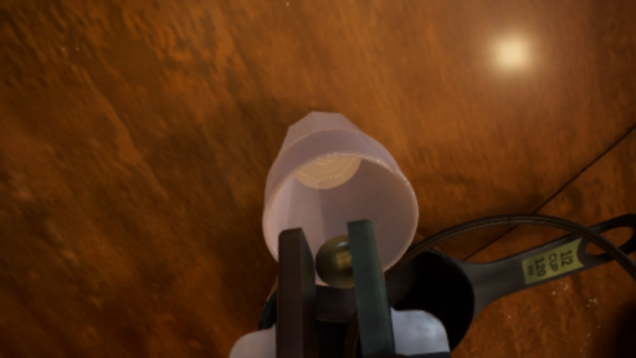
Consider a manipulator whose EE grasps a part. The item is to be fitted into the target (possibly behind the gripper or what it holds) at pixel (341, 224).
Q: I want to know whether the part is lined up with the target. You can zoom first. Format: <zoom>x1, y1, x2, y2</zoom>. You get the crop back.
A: <zoom>180, 50, 460, 330</zoom>
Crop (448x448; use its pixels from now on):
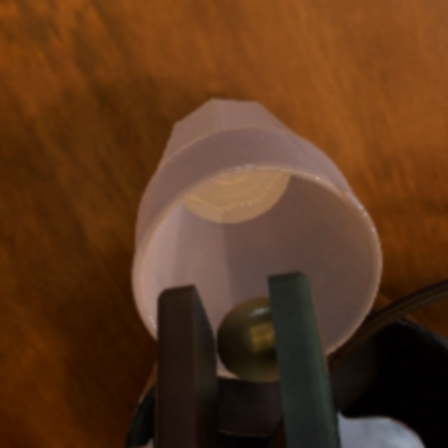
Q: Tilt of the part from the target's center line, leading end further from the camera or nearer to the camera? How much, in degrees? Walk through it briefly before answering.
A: Leading end at (260, 328)
10 mm back along its center line: (269, 363)
If it were straight, that would be at (268, 361)
The difference has a component of 2.4 px further from the camera
At about 4.65 px/mm, that's 2.4 / 4.65 = 0.5 mm
Its tail end leans asin(0.5 / 10) = 3° that way, so its leading end points nearer to the camera
So: Nearer, 3 degrees
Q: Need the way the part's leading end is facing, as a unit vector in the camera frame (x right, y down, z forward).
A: [-0.12, -0.48, 0.87]
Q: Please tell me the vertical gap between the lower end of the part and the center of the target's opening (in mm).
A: 17.0 mm
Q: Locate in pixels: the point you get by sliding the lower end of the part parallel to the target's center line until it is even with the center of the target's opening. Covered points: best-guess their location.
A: (248, 280)
